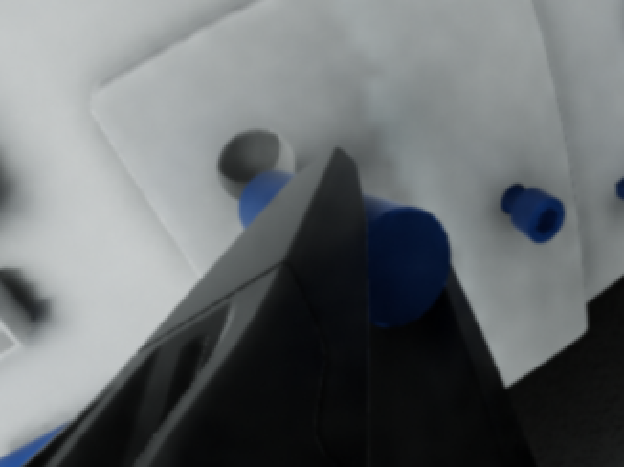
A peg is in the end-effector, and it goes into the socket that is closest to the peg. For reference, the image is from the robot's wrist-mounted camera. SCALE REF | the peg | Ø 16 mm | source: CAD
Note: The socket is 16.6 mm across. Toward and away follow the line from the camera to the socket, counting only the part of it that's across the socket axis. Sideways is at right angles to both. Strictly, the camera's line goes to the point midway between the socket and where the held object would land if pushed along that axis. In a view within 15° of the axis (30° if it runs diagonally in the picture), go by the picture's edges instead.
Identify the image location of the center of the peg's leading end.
[274, 207]
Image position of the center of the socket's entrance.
[256, 167]
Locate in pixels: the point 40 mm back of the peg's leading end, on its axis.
[368, 252]
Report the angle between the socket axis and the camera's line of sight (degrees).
20.6°
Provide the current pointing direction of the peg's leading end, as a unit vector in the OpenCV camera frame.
[-0.36, -0.21, 0.91]
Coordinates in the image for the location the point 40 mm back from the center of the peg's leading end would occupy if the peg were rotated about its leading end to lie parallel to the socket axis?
[333, 310]
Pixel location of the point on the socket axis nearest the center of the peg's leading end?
[262, 176]
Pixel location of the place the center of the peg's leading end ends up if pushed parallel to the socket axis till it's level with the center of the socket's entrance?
[268, 196]
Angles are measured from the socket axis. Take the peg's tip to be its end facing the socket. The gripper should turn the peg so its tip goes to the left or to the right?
So the tip goes to the right.
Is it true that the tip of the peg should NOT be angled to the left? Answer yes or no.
yes
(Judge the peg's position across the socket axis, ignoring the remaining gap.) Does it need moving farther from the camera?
No.
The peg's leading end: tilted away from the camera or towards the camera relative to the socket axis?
away
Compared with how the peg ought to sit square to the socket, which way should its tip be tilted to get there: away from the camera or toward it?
Toward it
